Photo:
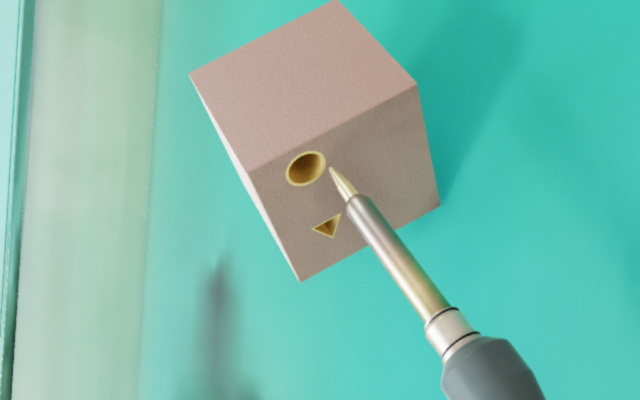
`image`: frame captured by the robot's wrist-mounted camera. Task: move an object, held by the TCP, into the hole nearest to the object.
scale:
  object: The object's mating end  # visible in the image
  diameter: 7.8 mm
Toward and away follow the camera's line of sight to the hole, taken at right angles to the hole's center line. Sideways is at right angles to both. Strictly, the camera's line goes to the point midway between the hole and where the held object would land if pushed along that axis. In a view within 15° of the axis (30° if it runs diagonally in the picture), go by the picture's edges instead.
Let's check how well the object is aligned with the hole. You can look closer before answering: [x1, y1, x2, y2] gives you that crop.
[280, 110, 390, 220]
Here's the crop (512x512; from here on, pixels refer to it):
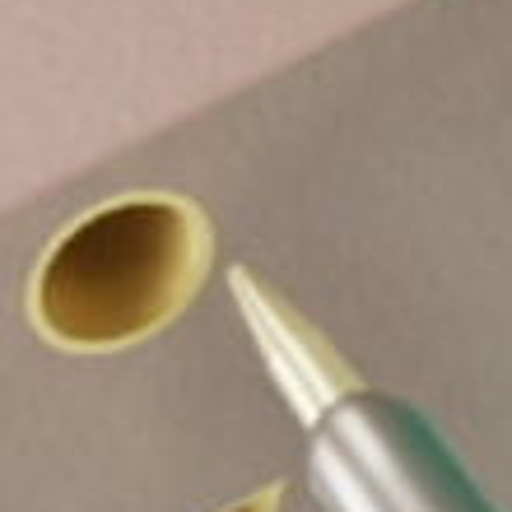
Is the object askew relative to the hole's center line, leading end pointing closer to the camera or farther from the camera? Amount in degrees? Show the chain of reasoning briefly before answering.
If it were straight, the object would be seen about 48° from end-on
It's seen about 55° from end-on
Its rear end leans 55 - 48 = 7° farther from the camera, so its leading end points closer to the camera
=> 7° closer
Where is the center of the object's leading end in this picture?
(232, 267)
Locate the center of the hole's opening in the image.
(120, 273)
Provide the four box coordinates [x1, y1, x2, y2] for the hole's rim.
[40, 202, 199, 342]
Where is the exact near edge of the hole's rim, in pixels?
(84, 223)
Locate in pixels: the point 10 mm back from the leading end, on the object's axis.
(313, 377)
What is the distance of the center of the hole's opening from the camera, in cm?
21.6 cm
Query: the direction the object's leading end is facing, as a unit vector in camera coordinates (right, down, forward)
[-0.48, -0.69, 0.55]
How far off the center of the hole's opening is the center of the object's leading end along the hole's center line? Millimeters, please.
3.4 mm
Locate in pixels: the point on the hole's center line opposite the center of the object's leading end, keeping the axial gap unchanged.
(143, 307)
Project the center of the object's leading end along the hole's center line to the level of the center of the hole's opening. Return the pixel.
(209, 234)
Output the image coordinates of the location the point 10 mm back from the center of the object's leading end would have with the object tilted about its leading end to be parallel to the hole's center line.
(304, 368)
